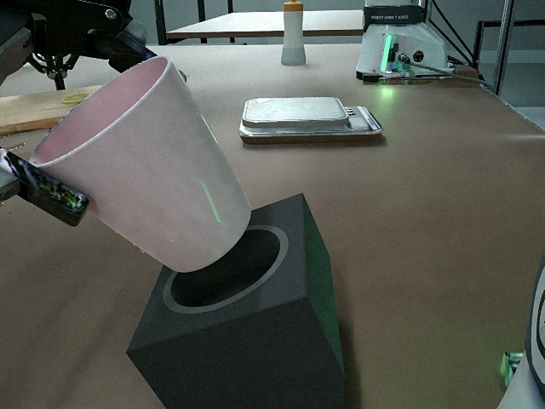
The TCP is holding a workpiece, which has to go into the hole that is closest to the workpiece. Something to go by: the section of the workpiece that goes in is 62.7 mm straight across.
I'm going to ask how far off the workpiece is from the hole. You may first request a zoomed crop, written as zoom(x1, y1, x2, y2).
zoom(10, 79, 340, 409)
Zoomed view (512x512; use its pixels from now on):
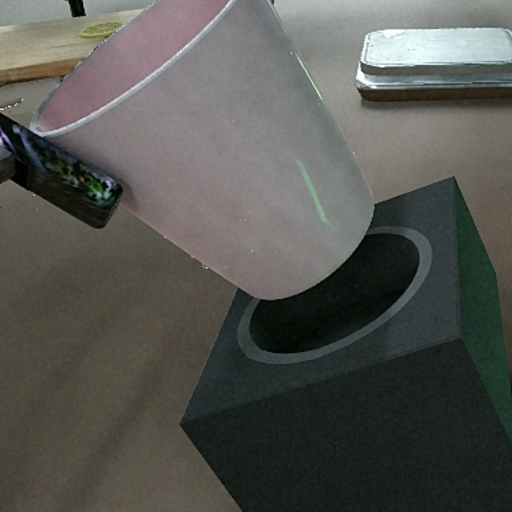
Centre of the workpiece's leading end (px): (309, 239)
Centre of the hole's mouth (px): (333, 288)
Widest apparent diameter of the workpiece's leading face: 158 px
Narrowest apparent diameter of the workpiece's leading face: 79 px
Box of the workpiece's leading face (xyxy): [246, 183, 376, 302]
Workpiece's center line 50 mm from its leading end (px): (216, 132)
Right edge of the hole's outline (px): (415, 243)
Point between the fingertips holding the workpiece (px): (224, 118)
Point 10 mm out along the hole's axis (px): (321, 265)
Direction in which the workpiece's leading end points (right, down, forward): [0.50, 0.68, 0.53]
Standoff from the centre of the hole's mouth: 18.2 mm
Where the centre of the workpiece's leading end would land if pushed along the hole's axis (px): (332, 281)
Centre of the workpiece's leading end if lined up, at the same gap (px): (310, 246)
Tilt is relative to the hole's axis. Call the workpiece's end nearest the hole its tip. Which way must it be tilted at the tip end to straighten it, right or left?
left
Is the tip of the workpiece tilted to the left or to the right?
The tip is tilted to the right.
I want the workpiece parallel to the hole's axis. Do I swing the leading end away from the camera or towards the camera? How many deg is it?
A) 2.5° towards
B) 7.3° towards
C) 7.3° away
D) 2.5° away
B
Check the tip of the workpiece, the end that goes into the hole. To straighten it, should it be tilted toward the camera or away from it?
Toward the camera
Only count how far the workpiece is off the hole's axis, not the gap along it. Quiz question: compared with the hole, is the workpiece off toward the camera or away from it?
Away from it
